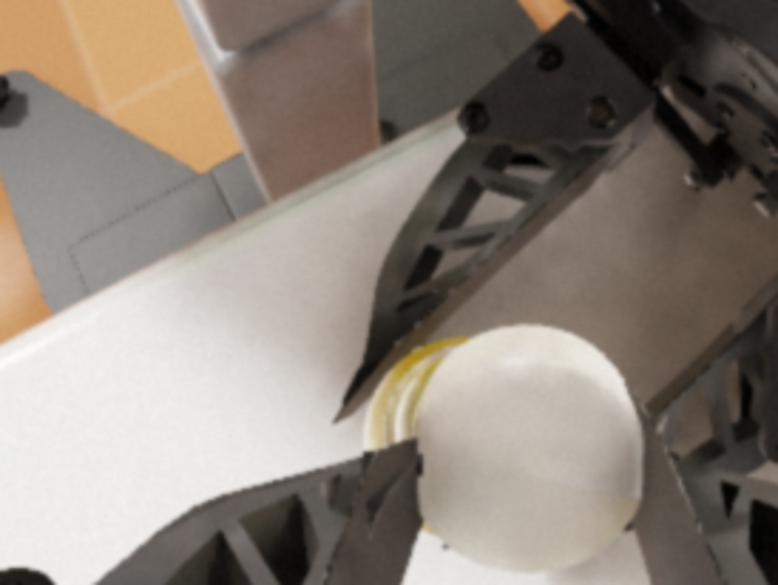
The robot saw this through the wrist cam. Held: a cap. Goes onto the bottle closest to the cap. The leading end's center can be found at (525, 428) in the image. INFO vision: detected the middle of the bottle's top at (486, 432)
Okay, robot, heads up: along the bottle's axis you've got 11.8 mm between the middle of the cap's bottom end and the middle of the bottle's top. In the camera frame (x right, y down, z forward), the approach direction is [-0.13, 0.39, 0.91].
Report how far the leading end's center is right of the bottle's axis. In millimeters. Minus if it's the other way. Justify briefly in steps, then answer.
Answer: Leading end at (525, 428), bottle at (486, 432)
Gap along the axis ≈ 11.8 mm
Pushed straight on, it lands at (516, 432)
Its miss has a component of 30.1 px right
Scale that way ≈ 6.34 px/mm
Offset = 30.1 / 6.34 = 4.7 mm
=> 4.7

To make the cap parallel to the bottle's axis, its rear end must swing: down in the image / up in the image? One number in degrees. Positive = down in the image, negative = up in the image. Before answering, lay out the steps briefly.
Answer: Leading end at (525, 428)
10 mm back along its center line: (527, 454)
If it were straight, that would be at (534, 424)
The difference has a component of 30.2 px down in the image
At about 7.36 px/mm, that's 30.2 / 7.36 = 4.1 mm
Its rear end leans asin(4.1 / 10) = 24° that way, so its leading end points up in the image
=> -24

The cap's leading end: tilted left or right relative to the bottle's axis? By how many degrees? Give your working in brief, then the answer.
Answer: Leading end at (525, 428)
10 mm back along its center line: (527, 454)
If it were straight, that would be at (534, 424)
The difference has a component of 6.9 px left
At about 7.47 px/mm, that's 6.9 / 7.47 = 0.9 mm
Its rear end leans asin(0.9 / 10) = 5° that way, so its leading end points right
=> Right, 5°
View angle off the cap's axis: 21°
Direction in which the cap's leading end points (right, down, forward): [-0.03, -0.01, 1.00]
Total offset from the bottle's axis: 4.8 mm
